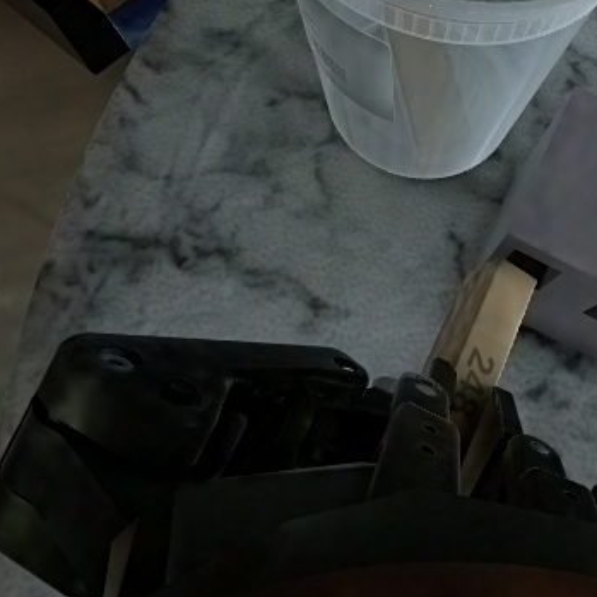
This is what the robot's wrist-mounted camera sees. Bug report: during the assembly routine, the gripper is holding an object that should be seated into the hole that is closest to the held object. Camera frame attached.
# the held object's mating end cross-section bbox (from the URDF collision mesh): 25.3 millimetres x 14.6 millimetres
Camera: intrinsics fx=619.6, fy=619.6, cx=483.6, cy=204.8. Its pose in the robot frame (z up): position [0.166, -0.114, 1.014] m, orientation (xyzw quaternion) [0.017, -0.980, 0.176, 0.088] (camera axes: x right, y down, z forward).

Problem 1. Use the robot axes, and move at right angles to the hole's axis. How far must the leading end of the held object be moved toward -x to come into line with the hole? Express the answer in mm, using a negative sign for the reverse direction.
+6.5
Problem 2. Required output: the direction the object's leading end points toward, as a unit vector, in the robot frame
[-0.41, -0.91, -0.10]
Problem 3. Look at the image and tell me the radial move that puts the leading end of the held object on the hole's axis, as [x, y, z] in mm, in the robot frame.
[-6.5, 2.9, 0.3]
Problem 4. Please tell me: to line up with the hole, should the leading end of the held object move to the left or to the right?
Right
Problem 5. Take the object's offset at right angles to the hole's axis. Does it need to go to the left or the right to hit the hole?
right
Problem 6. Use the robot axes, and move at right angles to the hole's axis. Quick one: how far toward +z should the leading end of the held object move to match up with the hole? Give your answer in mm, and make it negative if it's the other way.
+0.3
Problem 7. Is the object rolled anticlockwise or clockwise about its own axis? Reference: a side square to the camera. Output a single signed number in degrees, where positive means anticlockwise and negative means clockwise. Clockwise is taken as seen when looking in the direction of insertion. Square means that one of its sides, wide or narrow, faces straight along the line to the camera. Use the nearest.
-21
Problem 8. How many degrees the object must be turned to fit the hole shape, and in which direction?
15° counterclockwise
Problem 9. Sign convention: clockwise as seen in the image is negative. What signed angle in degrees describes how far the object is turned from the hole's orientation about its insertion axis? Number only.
-15
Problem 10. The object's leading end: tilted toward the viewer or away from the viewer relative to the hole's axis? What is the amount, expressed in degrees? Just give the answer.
Away, 6 degrees
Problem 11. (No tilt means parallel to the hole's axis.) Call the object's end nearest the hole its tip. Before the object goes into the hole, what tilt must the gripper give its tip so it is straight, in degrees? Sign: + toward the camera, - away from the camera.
+6°
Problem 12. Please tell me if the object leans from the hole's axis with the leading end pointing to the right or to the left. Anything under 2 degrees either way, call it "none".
none
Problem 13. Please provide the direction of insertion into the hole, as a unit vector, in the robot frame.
[-0.41, -0.91, 0.00]
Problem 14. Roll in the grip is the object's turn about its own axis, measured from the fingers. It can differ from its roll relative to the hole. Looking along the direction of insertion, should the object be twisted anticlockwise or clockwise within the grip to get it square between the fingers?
anticlockwise
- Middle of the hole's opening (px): [527, 271]
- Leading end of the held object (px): [500, 275]
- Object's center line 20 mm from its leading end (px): [476, 331]
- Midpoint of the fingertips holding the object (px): [456, 406]
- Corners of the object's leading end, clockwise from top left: [466, 271], [501, 255], [538, 279], [499, 293]
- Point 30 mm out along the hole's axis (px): [489, 356]
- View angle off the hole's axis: 71 degrees
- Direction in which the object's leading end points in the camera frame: [0.39, -0.79, 0.48]
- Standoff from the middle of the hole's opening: 5.3 mm
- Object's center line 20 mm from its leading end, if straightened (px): [474, 332]
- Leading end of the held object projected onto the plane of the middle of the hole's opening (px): [507, 261]
